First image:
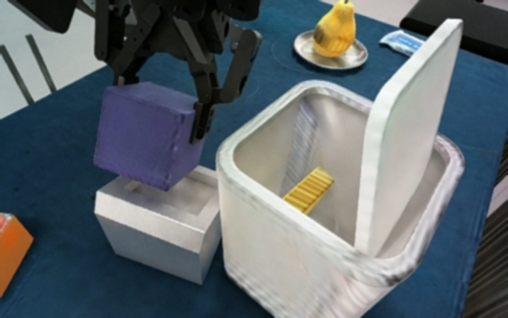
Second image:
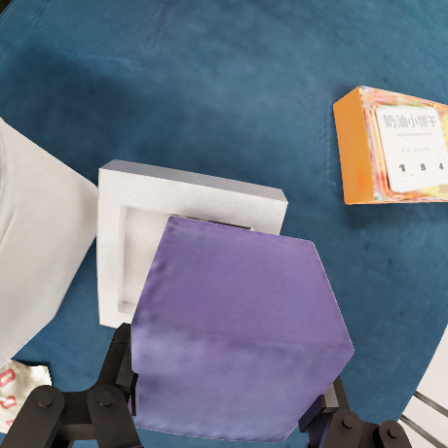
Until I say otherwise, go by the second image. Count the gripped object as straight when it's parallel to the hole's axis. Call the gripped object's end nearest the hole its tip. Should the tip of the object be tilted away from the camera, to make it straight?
Yes
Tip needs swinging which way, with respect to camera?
Away from the camera.
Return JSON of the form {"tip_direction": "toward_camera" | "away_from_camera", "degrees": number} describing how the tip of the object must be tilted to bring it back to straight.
{"tip_direction": "away_from_camera", "degrees": 4}
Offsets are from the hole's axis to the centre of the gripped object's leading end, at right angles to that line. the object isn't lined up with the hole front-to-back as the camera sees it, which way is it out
forward, toward the camera
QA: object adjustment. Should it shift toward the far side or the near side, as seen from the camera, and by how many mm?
Far side, 5 mm
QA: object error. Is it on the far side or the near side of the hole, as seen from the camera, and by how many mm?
Near side, 5 mm
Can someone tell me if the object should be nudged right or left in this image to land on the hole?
It should be nudged left.
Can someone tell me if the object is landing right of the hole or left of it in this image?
It's landing right of it.
